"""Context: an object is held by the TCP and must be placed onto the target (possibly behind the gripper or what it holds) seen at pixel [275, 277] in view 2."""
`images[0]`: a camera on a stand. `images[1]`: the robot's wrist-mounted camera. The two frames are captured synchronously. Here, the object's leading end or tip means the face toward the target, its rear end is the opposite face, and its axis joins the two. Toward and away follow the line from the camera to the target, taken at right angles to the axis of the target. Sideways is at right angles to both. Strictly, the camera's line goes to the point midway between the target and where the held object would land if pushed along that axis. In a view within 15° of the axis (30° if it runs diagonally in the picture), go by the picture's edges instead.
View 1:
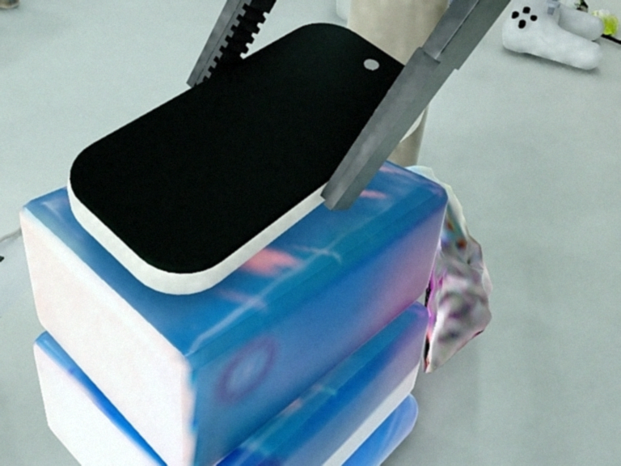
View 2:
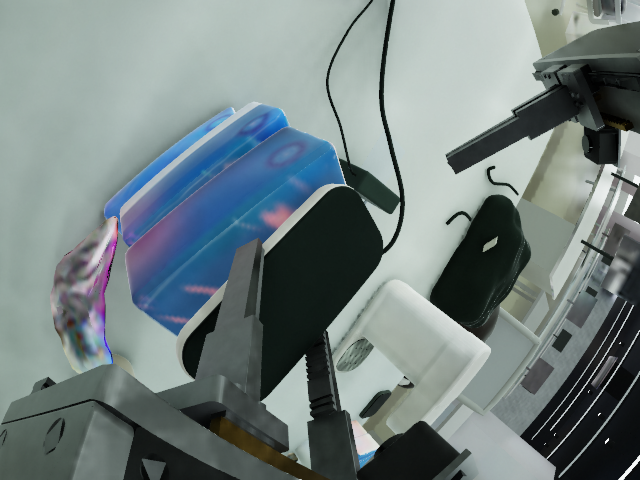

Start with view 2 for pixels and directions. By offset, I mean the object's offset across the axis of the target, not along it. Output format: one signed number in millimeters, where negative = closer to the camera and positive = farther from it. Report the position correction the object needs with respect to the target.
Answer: 7.5

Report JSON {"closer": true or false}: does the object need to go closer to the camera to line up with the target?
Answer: {"closer": false}

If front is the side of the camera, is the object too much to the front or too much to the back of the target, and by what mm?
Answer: Too much to the front, 7.5 mm.

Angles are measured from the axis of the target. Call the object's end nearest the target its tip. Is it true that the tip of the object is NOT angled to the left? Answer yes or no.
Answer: no

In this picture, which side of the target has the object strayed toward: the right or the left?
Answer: It has strayed toward the left.

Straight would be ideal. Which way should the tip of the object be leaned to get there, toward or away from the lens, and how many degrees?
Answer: Toward the lens, 14°

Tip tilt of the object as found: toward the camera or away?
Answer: As found, the tip is tilted 14° away from the camera.
